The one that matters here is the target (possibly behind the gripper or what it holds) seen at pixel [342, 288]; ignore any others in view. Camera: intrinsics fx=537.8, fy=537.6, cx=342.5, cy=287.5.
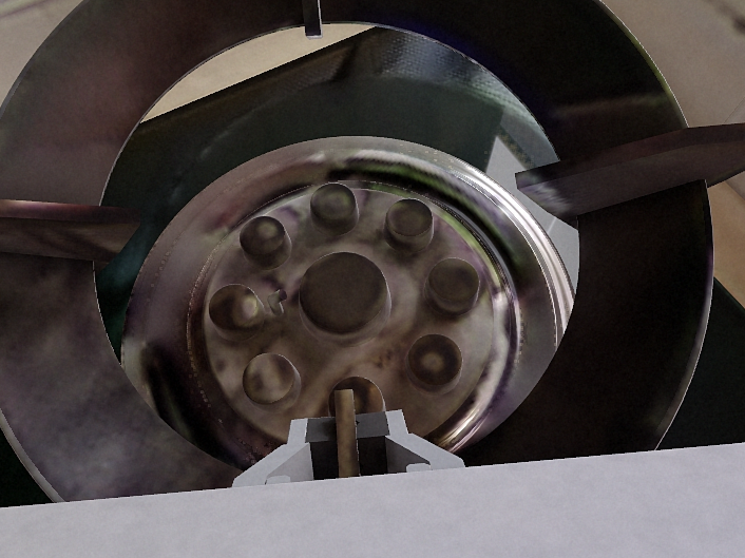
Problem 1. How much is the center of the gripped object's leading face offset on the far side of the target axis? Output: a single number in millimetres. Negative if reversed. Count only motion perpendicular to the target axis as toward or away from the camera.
-0.3
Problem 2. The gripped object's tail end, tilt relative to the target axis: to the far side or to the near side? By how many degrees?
13.6° to the near side
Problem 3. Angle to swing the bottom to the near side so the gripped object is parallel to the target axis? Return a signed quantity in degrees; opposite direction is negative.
13.6
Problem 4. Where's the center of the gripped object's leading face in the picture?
[335, 249]
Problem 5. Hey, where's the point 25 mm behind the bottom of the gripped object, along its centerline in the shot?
[332, 229]
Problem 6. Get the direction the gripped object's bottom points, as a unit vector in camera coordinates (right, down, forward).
[0.04, 0.22, 0.98]
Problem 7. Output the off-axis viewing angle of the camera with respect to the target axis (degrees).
26.3
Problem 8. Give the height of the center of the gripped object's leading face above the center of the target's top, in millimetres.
36.2
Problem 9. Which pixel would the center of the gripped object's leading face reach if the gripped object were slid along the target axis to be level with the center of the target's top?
[341, 288]
